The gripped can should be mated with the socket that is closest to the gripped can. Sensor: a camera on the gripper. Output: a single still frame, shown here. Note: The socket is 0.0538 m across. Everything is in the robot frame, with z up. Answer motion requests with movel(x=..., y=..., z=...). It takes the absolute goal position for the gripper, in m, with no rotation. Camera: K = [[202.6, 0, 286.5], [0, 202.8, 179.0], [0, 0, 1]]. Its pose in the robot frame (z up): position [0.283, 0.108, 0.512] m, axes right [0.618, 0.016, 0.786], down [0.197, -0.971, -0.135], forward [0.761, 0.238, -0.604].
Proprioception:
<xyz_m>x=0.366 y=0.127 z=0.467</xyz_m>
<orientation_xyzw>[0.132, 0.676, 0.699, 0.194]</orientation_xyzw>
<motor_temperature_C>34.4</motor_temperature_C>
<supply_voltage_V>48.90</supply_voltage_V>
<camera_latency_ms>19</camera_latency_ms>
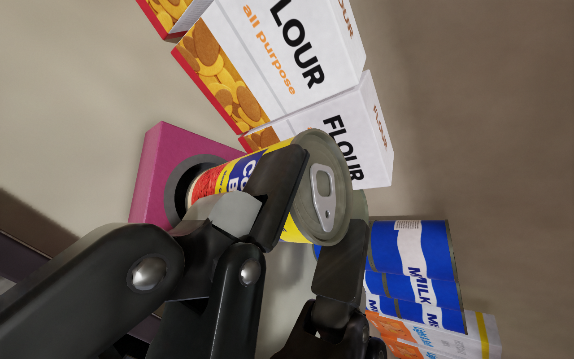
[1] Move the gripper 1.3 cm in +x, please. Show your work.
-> Now at x=0.366 y=0.127 z=0.467
Move by x=0.013 y=0.000 z=0.000
x: 0.366 + 0.013 = 0.379
y: 0.127 + 0.000 = 0.127
z: 0.467 + 0.000 = 0.467
So: movel(x=0.379, y=0.127, z=0.467)
